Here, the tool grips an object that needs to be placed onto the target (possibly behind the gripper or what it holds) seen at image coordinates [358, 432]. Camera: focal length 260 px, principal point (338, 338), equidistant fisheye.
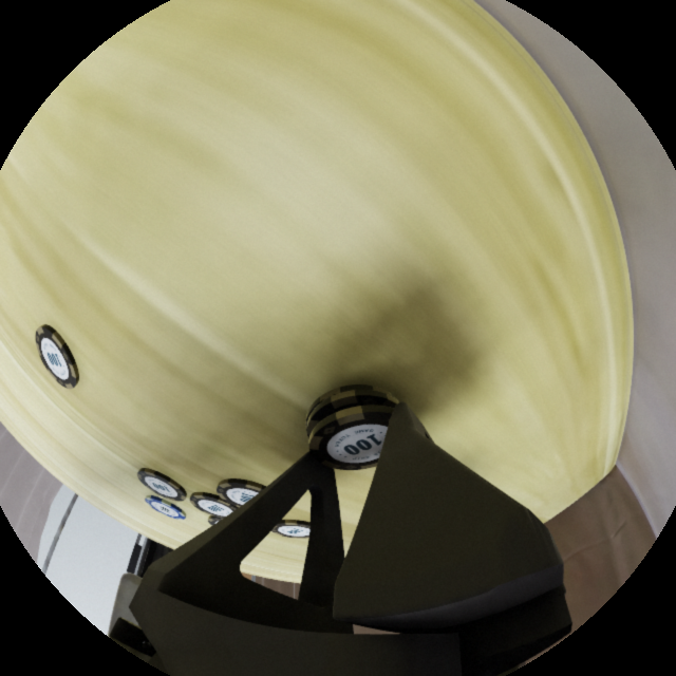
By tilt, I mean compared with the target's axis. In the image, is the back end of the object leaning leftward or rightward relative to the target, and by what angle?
Rightward, 2°
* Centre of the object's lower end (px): (361, 439)
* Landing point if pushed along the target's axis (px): (360, 433)
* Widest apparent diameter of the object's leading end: 104 px
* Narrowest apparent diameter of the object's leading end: 57 px
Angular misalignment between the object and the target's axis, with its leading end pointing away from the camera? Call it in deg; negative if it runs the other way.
-5
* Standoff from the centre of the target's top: 0.30 cm
